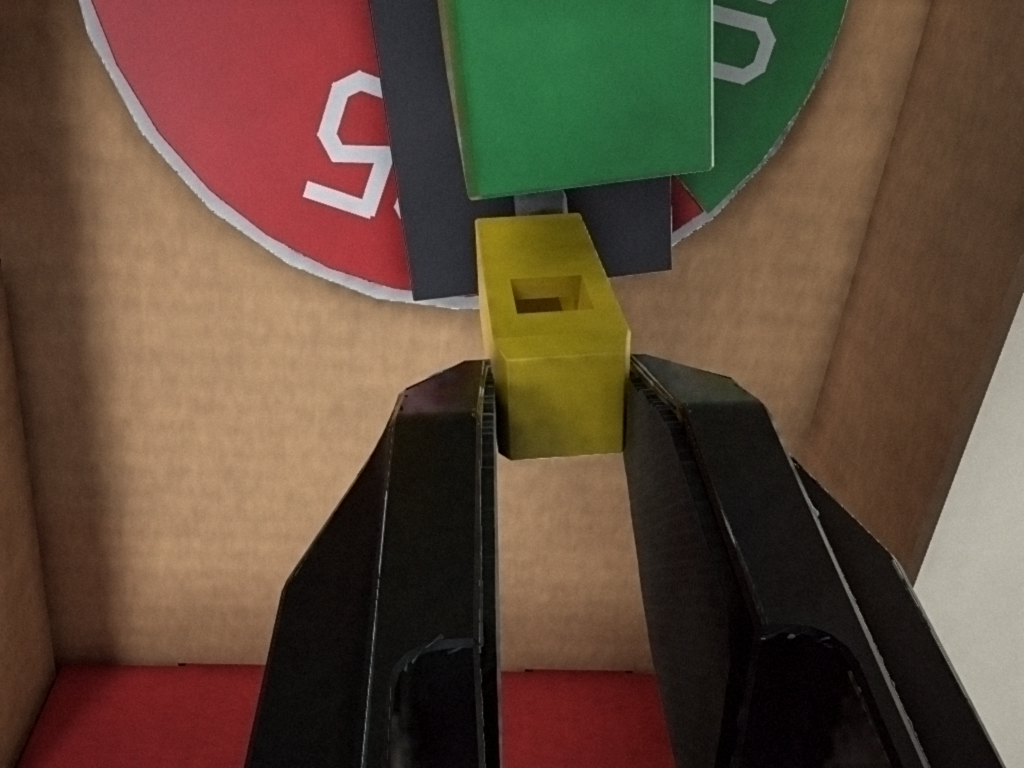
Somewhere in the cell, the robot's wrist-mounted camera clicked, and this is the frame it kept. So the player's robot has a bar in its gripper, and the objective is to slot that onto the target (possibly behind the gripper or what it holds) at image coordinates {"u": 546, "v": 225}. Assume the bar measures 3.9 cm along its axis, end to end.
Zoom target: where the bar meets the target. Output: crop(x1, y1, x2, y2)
crop(370, 120, 630, 380)
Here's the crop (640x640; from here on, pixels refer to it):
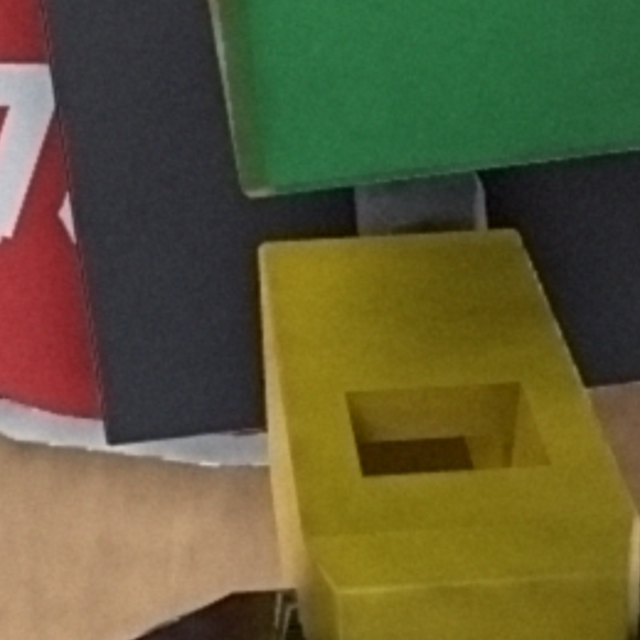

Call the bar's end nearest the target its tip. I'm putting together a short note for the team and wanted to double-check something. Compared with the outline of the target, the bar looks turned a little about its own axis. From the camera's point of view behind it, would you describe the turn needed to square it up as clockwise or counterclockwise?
Counterclockwise

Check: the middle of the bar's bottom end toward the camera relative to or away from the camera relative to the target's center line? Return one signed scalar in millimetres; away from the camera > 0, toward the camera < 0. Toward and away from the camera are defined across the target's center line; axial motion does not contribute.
3.6
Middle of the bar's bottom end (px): (391, 355)
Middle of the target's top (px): (434, 260)
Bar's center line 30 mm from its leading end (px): (457, 610)
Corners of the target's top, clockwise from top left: (377, 216), (482, 204), (489, 303), (386, 316)
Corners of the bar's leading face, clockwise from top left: (258, 241), (517, 226), (516, 463), (270, 478)
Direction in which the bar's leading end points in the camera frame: [-0.08, -0.48, 0.87]
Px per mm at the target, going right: 18.2
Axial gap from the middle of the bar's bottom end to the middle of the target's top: 2.2 mm
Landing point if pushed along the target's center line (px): (387, 341)
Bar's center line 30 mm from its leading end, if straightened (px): (462, 602)
